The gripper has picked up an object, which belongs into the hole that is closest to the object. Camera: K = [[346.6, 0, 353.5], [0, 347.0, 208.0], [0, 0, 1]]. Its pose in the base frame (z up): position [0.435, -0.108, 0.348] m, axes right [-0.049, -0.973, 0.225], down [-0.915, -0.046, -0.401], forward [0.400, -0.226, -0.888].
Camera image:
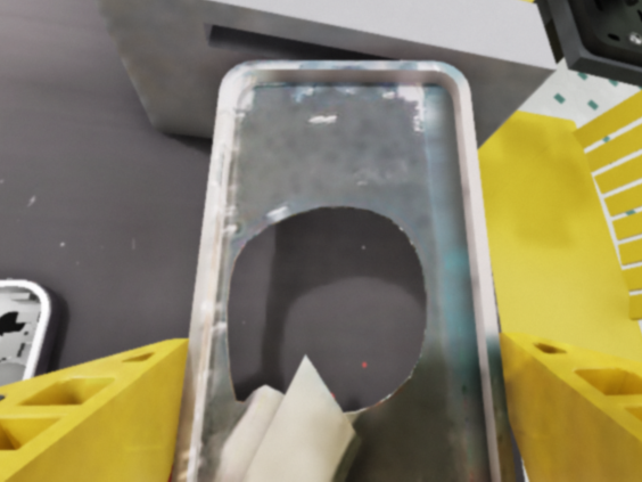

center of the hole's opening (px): (329, 57)
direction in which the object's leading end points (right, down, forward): [0.00, -0.96, 0.29]

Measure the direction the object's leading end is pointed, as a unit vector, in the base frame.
[0.99, -0.02, 0.13]

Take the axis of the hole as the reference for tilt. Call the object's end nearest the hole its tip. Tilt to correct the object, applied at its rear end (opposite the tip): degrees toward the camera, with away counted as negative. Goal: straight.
8°
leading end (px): (345, 68)
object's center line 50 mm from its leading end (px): (345, 211)
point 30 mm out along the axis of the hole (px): (327, 129)

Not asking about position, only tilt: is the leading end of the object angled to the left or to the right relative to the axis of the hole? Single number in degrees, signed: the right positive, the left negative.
-1

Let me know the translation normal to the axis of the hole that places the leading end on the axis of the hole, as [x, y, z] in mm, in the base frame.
[0.3, 5.3, -1.1]

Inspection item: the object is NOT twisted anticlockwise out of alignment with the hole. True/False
False

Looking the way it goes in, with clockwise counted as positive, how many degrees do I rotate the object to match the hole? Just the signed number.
+12
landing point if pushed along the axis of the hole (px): (345, 57)
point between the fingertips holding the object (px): (344, 351)
